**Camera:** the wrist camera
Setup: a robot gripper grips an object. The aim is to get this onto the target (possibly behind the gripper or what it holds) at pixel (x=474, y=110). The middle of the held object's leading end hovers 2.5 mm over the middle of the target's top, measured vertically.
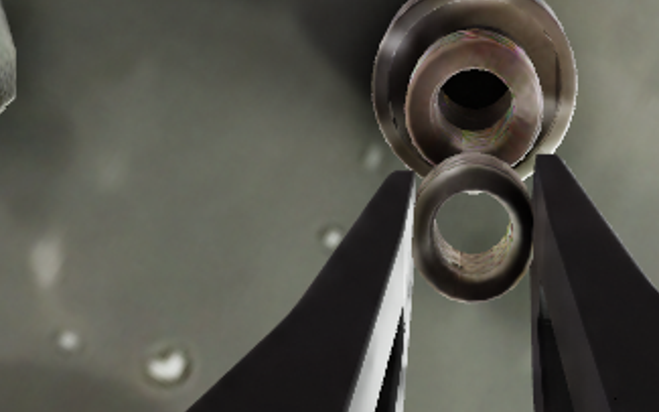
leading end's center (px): [472, 214]
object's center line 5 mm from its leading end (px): [472, 225]
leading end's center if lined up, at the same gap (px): [474, 116]
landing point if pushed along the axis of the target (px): [472, 206]
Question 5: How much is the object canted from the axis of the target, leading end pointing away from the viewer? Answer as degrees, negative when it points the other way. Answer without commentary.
8
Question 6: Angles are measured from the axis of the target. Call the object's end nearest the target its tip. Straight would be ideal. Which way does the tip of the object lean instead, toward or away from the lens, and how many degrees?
Away from the lens, 8°
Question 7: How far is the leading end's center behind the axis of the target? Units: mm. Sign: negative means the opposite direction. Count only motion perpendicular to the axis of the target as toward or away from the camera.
13
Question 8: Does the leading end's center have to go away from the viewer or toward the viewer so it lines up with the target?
toward
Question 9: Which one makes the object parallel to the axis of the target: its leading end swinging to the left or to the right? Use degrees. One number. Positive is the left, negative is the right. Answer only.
0
